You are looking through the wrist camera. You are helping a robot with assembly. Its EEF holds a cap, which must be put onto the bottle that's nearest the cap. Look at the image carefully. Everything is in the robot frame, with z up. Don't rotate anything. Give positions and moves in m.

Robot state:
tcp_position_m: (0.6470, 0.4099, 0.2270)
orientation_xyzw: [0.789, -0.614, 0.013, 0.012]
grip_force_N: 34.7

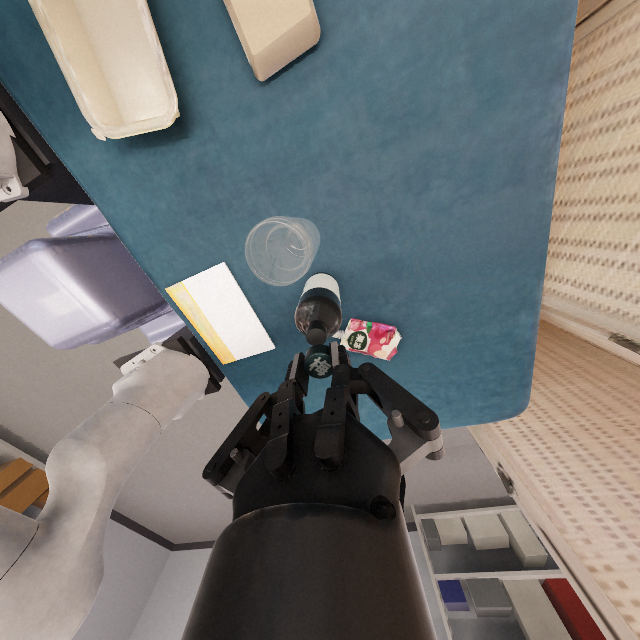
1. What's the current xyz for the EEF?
(0.6470, 0.4099, 0.2270)
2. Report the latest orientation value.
[0.789, -0.614, 0.013, 0.012]
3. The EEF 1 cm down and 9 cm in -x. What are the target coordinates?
(0.5570, 0.4099, 0.2170)
